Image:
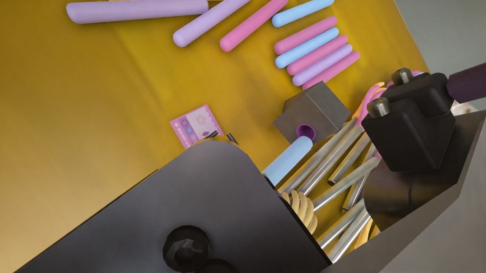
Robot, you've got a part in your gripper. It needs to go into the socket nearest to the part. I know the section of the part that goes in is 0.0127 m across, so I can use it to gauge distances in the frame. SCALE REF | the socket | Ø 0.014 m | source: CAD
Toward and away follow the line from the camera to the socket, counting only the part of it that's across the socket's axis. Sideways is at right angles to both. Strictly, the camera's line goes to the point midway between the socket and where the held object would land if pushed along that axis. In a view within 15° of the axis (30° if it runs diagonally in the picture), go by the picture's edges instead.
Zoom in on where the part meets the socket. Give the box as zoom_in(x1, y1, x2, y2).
zoom_in(260, 100, 360, 200)
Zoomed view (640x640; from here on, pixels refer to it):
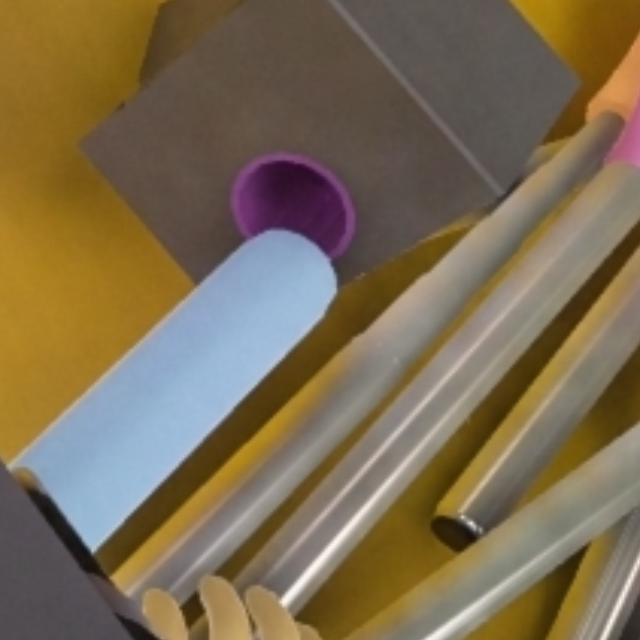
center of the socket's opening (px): [291, 211]
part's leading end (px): [298, 264]
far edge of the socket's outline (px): [261, 245]
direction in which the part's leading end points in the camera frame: [0.72, -0.57, 0.40]
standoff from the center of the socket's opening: 5.1 mm
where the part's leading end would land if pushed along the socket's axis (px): [314, 245]
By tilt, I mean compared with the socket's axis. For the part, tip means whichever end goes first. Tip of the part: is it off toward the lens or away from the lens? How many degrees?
Toward the lens, 17°
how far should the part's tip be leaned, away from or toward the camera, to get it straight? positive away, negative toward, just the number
+17°
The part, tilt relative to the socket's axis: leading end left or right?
right
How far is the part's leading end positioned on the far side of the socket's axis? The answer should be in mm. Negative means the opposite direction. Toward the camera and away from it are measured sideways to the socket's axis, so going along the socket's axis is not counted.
1.7
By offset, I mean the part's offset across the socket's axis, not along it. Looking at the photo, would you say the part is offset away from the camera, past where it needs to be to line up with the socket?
Yes
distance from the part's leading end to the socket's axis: 5.2 mm
